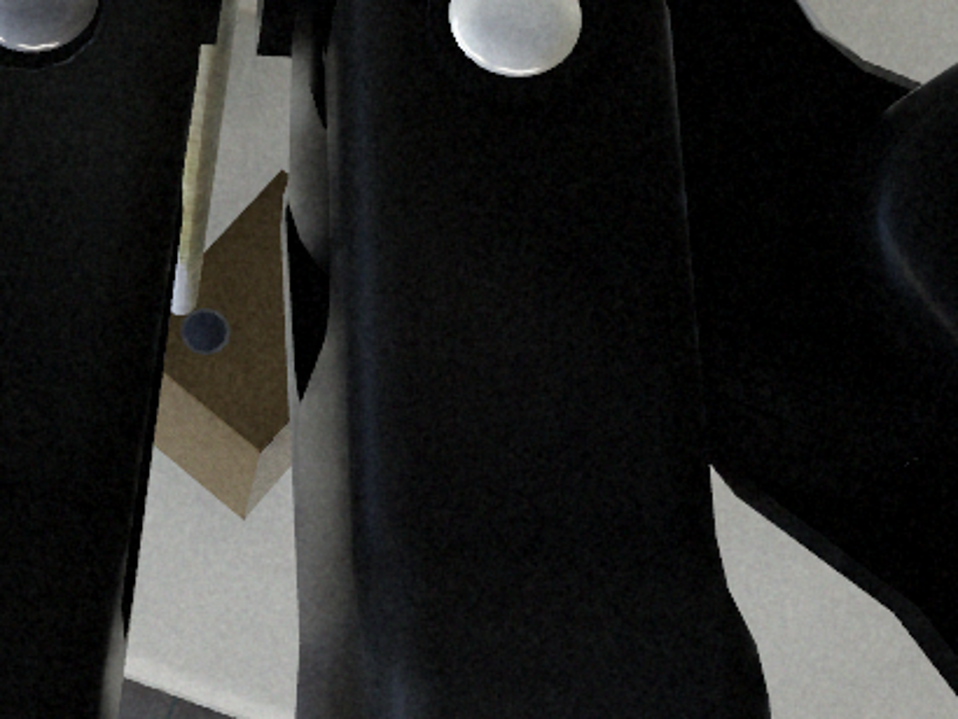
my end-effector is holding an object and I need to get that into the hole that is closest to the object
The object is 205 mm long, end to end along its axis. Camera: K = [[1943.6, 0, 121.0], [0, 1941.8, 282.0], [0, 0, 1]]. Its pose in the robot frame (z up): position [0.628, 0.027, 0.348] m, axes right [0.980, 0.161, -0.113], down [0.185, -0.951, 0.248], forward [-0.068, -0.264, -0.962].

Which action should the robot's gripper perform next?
Swing the object's back end 6° farther from the camera, pivoting on its leading end. Move the object 3.9 mm right and 3.5 mm farther from the camera. Then slide it straight in.

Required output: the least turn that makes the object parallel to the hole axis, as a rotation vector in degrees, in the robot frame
[-6, -1, 0]

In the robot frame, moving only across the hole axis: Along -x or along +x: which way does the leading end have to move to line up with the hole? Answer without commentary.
+x

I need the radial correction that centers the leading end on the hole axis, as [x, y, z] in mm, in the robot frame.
[3.6, 3.1, -2.3]

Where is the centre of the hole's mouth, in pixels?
(205, 331)

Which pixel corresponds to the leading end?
(181, 300)

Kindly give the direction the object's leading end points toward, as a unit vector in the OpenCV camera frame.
[0.00, 0.27, 0.96]

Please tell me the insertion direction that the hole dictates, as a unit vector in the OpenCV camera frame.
[-0.01, 0.37, 0.93]

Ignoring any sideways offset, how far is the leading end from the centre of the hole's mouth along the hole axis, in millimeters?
20.7 mm

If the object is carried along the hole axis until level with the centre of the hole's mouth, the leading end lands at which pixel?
(176, 350)

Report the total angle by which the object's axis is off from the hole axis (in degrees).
6
